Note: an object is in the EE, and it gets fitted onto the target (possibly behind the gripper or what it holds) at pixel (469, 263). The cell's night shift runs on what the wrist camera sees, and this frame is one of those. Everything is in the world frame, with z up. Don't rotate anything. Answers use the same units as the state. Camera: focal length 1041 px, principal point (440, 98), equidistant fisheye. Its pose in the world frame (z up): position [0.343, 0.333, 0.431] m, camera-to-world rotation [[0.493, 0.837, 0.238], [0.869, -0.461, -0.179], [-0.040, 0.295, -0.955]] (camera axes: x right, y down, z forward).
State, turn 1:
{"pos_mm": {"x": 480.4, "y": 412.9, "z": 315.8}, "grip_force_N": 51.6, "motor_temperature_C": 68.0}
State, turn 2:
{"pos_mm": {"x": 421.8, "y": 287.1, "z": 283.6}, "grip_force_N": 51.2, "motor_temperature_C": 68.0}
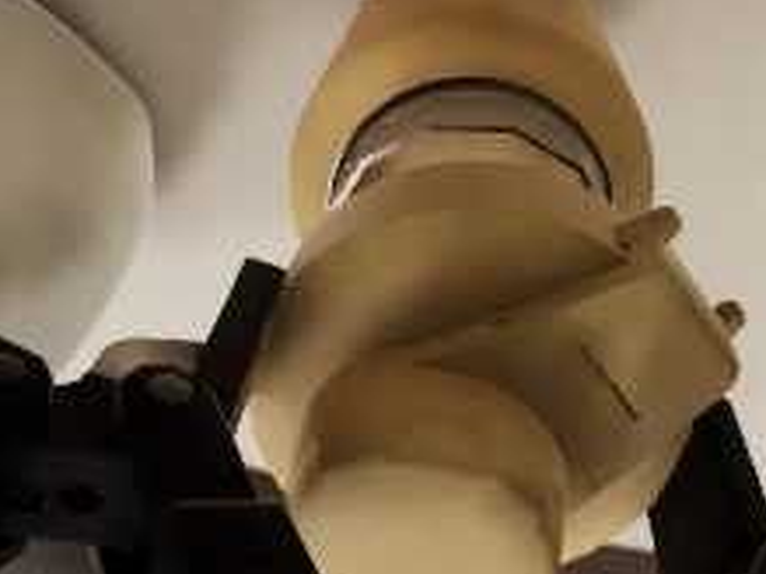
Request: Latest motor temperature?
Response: 68.0 C
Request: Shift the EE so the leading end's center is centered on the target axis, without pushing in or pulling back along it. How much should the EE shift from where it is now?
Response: {"x": 3.9, "y": -4.1, "z": 0.0}
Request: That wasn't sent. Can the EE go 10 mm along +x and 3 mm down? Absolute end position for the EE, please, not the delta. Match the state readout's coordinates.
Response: {"x": 431.8, "y": 287.1, "z": 280.6}
